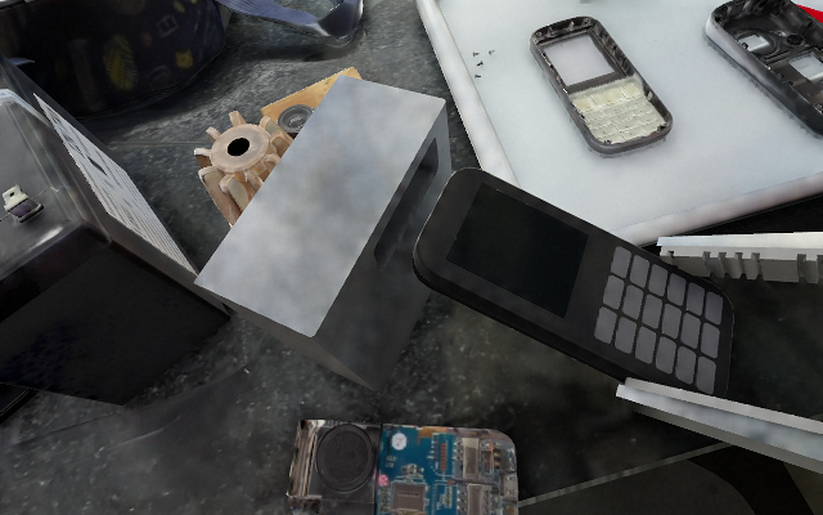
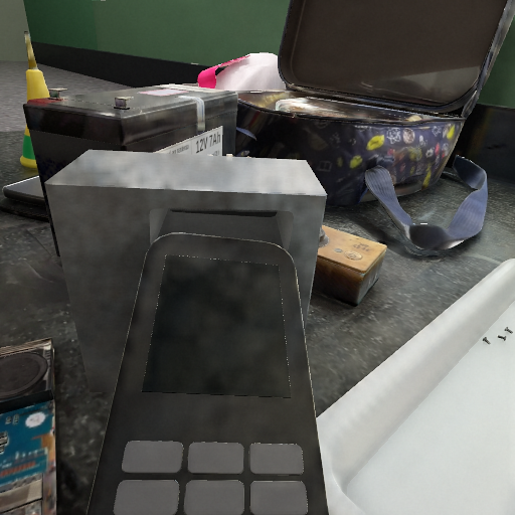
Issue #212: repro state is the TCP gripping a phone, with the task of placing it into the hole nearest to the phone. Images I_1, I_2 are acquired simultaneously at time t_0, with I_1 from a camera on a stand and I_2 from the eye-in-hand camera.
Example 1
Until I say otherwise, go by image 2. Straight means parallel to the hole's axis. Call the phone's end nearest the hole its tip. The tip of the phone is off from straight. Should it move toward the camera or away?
away

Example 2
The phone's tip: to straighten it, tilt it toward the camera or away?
Away, by 16.9°.

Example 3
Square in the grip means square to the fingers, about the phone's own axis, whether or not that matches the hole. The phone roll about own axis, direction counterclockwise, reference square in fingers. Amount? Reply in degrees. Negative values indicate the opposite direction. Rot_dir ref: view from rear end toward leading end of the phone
-6.8

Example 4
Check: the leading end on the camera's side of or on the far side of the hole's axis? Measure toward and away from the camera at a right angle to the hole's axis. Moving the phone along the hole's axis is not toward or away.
Far side

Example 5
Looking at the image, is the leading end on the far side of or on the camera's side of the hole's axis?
Far side

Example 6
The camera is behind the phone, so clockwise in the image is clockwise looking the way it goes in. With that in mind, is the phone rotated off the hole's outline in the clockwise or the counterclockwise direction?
It's rotated off in the clockwise direction.
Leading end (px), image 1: (430, 214)
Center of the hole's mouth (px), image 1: (409, 204)
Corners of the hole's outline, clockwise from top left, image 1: (435, 134), (439, 167), (382, 275), (371, 251)
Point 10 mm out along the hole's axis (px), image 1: (436, 213)
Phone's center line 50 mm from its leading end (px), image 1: (566, 281)
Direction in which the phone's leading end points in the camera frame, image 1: [-0.90, -0.44, 0.03]
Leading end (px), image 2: (221, 250)
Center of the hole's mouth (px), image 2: (221, 231)
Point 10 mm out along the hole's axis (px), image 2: (220, 245)
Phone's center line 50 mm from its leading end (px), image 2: (215, 405)
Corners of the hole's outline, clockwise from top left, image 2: (147, 205), (294, 211), (288, 257), (151, 253)
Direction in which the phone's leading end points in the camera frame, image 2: [-0.04, -0.72, 0.69]
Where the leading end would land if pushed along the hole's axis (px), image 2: (222, 240)
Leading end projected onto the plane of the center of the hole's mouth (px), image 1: (410, 208)

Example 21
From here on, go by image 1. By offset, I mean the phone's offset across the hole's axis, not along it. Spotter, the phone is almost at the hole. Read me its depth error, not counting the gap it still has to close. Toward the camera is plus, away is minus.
-3 mm
